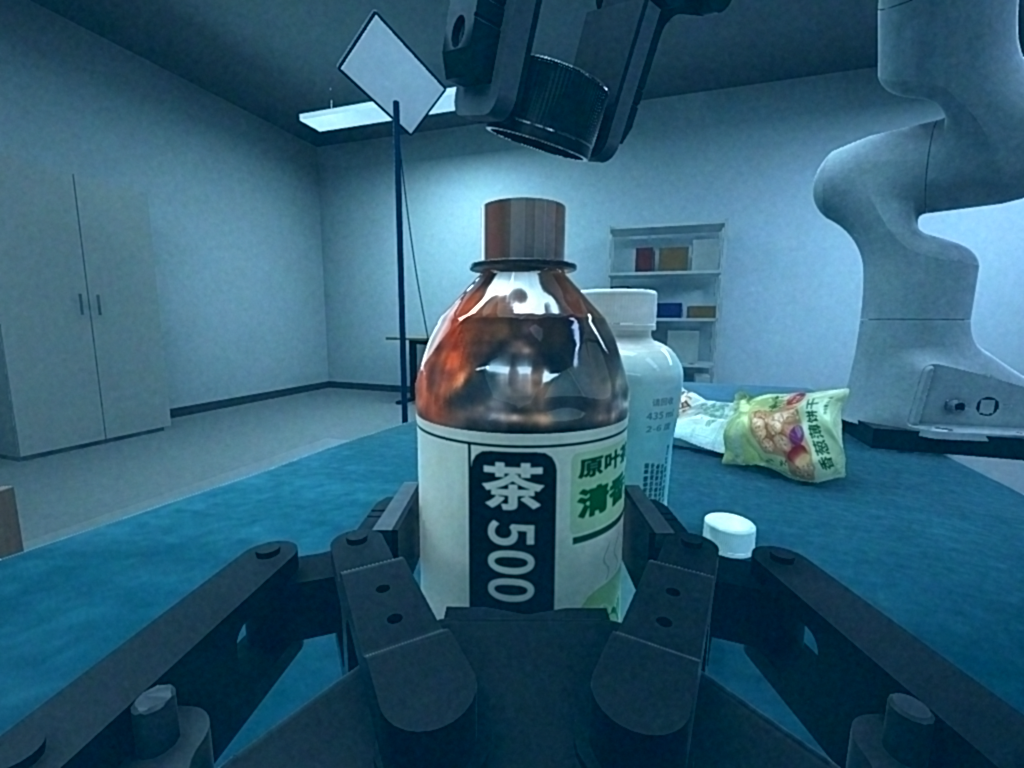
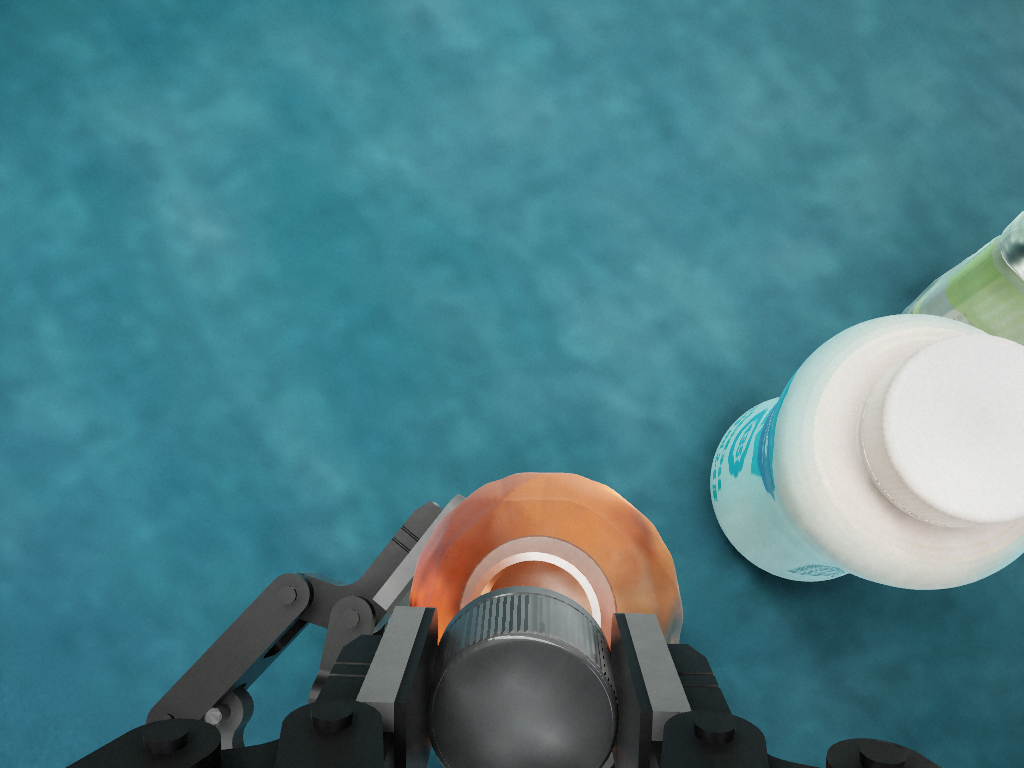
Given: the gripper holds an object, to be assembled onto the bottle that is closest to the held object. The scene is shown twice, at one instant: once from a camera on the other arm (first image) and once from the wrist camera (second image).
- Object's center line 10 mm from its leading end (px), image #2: (522, 698)
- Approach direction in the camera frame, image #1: [-0.01, 0.99, 0.14]
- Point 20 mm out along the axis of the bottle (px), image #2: (528, 627)
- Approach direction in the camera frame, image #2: [0.07, 0.18, 0.98]
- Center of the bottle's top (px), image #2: (533, 620)
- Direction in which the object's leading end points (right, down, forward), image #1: [-0.28, 0.87, 0.40]
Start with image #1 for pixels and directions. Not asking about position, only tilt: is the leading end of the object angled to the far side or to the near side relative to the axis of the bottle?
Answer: Far side
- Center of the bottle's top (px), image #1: (523, 208)
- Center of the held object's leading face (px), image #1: (537, 145)
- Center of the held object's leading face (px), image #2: (523, 667)
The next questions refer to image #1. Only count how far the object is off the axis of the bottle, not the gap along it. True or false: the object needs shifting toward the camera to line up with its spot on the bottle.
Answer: False
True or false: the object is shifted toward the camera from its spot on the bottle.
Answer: True
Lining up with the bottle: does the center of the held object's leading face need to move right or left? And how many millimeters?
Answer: 3.7 mm left
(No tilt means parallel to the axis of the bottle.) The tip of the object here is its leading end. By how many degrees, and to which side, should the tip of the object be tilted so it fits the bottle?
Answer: 16° to the right
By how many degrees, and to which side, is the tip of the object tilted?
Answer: 16° to the left
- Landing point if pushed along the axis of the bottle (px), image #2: (528, 658)
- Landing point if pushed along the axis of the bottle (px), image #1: (536, 203)
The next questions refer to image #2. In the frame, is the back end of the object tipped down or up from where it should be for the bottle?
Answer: down
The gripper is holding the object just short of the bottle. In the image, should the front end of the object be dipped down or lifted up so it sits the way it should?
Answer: down
